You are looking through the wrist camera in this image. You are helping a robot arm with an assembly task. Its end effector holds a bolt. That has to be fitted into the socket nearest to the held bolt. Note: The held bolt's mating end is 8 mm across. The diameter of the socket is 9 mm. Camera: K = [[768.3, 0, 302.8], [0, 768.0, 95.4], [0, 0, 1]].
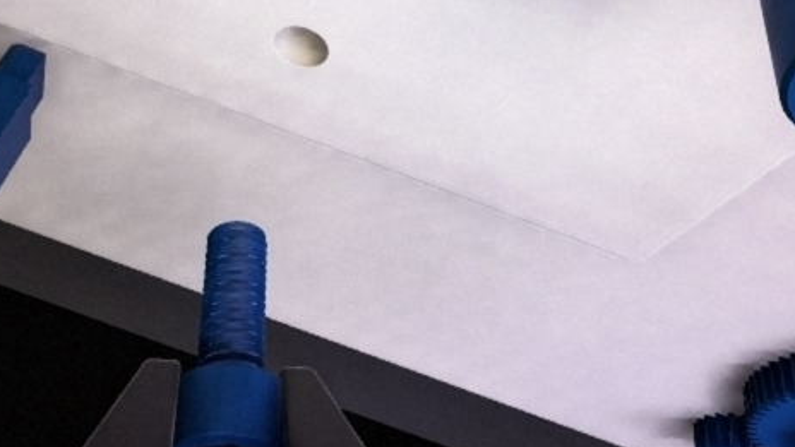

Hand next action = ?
Tilt the bolt's tail end 13.9 degrees to the left and 7.4 degrees further from the camera, pivoting on its leading end. Shift the bolt 0.8 mm to the left and 1.7 mm nearer to the camera. Then guide it straight in.
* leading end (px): (237, 238)
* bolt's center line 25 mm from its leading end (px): (227, 426)
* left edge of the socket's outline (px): (274, 38)
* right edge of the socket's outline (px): (326, 57)
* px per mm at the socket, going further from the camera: 4.2
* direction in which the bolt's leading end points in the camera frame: [-0.02, -0.71, 0.70]
